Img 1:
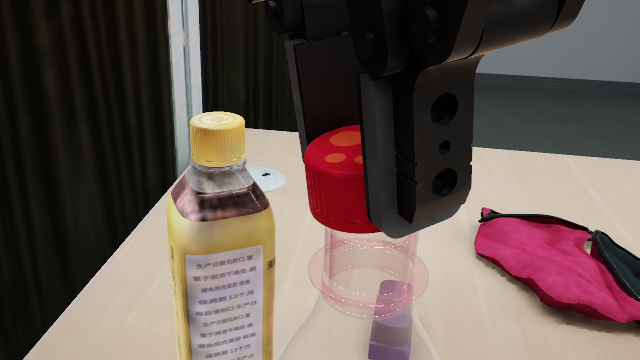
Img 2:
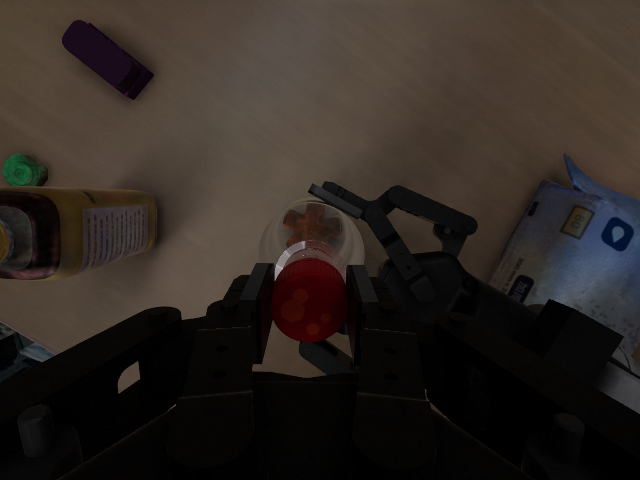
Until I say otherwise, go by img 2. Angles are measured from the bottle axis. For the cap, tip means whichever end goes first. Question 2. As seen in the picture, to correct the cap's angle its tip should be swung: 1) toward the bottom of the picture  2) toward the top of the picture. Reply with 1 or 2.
1

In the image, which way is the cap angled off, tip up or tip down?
Tip up

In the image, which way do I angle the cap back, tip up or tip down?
Tip down

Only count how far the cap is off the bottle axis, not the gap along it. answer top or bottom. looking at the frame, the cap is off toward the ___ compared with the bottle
bottom

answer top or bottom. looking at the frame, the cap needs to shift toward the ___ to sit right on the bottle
top
